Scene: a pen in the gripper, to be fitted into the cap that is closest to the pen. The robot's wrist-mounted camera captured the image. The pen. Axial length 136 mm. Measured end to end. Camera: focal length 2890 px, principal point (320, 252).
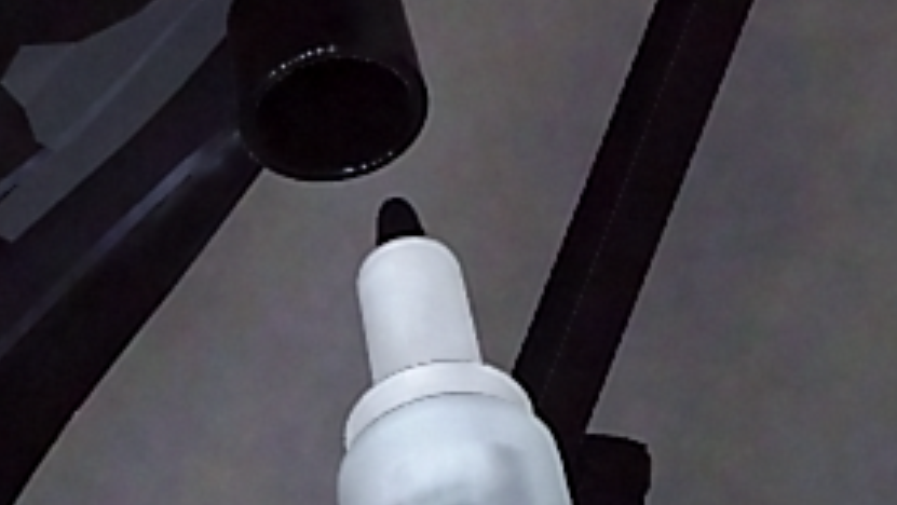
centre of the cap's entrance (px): (334, 118)
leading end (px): (393, 202)
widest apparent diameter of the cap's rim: 159 px
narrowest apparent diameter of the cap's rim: 110 px
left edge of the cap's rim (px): (256, 134)
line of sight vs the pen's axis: 43°
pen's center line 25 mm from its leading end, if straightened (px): (453, 472)
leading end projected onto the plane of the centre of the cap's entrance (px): (378, 132)
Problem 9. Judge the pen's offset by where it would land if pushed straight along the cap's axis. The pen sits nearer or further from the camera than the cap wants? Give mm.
Further, 3 mm.
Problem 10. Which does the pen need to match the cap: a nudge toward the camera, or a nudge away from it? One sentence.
It needs a nudge toward the camera.
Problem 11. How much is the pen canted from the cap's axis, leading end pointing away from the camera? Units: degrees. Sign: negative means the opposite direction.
5
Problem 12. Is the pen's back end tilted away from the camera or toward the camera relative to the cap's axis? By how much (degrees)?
toward, 5°
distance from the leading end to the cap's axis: 4 mm
